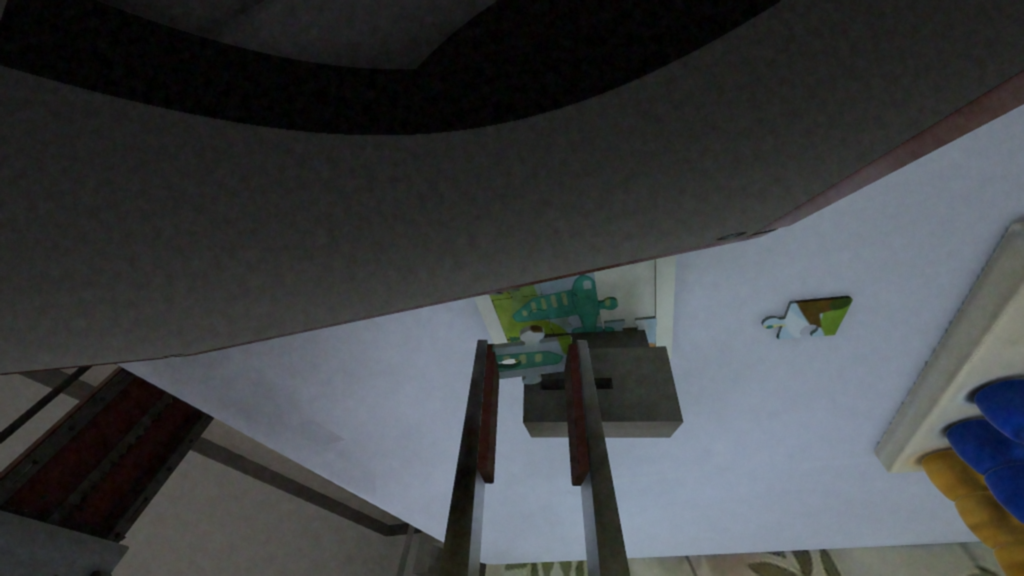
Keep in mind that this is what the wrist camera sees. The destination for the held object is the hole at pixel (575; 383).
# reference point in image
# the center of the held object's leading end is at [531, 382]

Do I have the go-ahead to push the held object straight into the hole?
Not yet. Tilt the held object's back end 7° left, pivoting on its leading end. Turn it 9° clockwise, as seen from its back end. Shift the held object 18.6 mm right and 3.9 mm closer to the camera. Then push it straight in.
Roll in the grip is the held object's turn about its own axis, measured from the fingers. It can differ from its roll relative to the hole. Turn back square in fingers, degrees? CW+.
+8°
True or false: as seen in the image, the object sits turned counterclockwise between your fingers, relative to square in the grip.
True
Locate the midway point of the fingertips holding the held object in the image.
[531, 358]
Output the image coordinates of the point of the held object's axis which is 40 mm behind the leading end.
[531, 340]
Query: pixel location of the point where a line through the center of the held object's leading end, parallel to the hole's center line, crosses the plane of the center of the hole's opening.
[532, 383]
